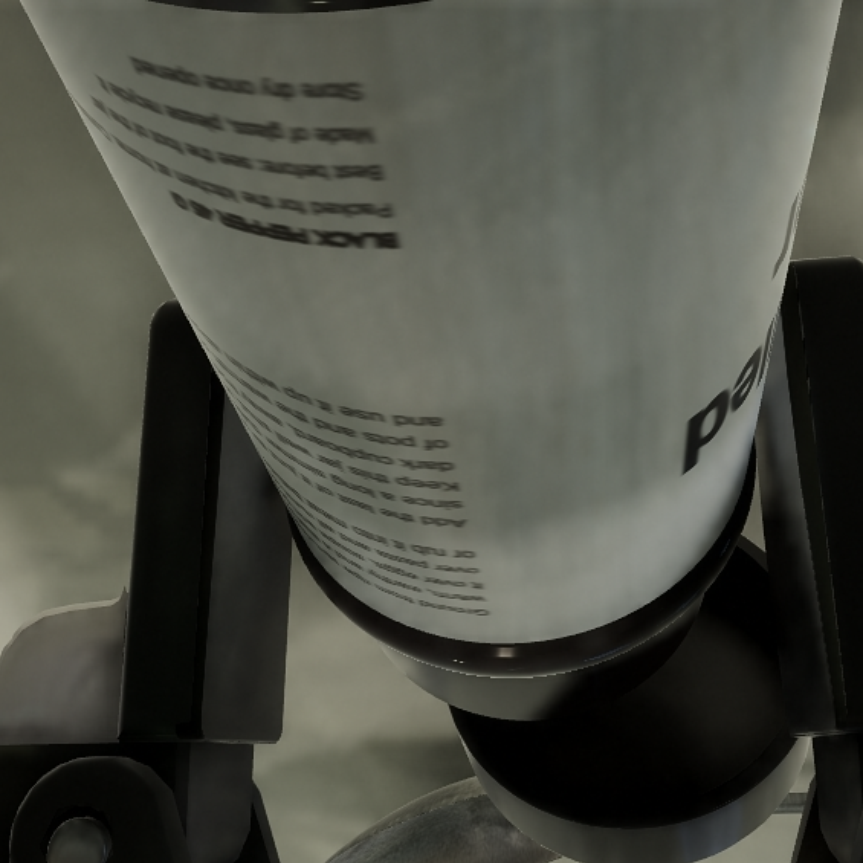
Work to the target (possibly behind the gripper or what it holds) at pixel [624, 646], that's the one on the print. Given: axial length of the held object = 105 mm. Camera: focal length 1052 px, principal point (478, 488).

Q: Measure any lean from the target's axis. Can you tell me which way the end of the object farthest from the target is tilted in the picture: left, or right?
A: Right
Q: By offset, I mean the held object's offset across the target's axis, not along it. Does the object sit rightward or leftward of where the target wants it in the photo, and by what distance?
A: Leftward, 8.7 mm
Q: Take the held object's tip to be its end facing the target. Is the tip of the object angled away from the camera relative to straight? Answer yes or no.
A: yes
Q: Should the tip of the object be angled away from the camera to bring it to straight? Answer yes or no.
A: no
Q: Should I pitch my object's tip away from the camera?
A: No.
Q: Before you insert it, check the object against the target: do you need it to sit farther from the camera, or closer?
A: Closer
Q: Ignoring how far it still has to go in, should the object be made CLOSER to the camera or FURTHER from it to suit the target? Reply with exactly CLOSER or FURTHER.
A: CLOSER
